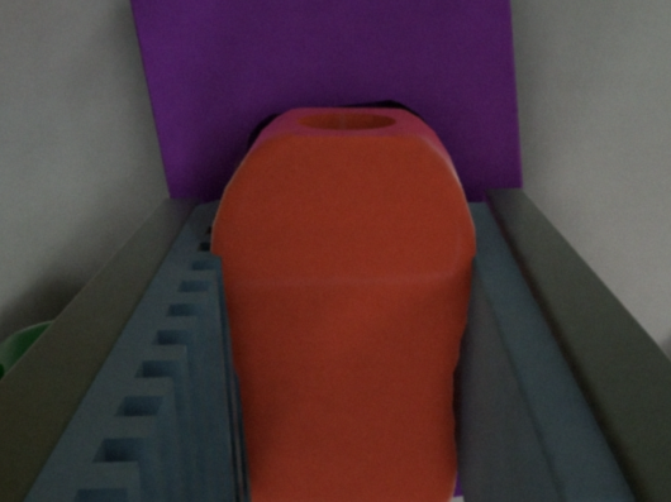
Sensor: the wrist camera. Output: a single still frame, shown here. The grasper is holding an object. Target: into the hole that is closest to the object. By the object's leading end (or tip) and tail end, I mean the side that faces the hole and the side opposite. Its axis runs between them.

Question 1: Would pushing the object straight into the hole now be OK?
Not yet. Twist the object 7 deg anticlockwise, as seen from its tail end. Shift the object 2 mm away from the viewer. Then guide it straight in.
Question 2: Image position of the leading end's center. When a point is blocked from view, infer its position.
(348, 293)
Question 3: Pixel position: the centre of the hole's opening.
(355, 288)
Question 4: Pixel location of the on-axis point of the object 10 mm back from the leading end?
(345, 335)
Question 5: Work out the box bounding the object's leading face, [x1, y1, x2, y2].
[241, 107, 455, 457]
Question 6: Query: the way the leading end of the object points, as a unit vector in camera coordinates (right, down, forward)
[0.01, -0.30, 0.95]
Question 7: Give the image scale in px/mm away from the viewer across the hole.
9.4
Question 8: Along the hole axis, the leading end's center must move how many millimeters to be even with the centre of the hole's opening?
5 mm
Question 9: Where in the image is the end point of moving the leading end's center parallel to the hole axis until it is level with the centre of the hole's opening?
(349, 272)
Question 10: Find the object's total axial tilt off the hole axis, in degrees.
2
